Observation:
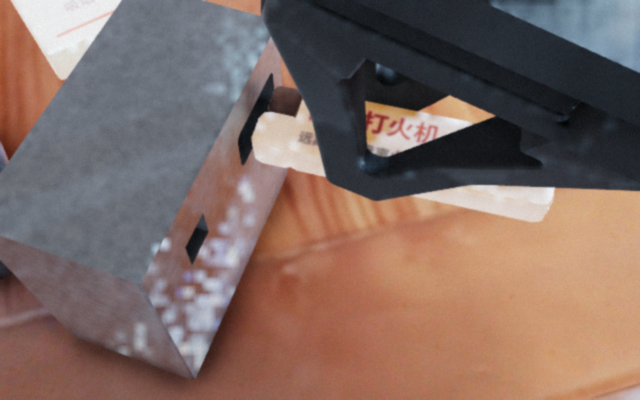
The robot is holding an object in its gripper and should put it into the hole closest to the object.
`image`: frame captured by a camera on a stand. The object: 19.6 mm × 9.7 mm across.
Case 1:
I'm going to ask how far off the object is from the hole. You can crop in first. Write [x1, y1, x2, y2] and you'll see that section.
[140, 0, 460, 320]
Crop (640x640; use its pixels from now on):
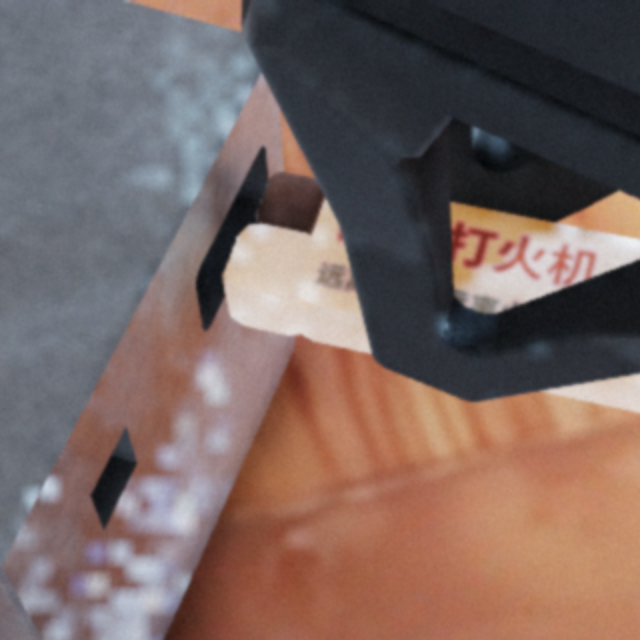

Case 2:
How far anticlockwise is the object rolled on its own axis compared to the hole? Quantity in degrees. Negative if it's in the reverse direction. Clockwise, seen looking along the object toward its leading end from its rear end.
1

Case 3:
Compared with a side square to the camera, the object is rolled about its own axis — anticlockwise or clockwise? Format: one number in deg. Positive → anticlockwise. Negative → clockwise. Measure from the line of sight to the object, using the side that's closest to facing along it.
-33

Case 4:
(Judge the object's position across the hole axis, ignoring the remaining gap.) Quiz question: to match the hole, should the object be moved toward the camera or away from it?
Away from it

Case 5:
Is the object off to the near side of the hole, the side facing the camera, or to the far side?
near
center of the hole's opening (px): (234, 238)
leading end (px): (243, 243)
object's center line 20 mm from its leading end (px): (395, 275)
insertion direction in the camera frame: [-0.94, -0.29, 0.16]
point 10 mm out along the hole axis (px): (305, 259)
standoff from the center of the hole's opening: 3.0 mm
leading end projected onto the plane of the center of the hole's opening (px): (222, 236)
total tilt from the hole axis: 5 degrees
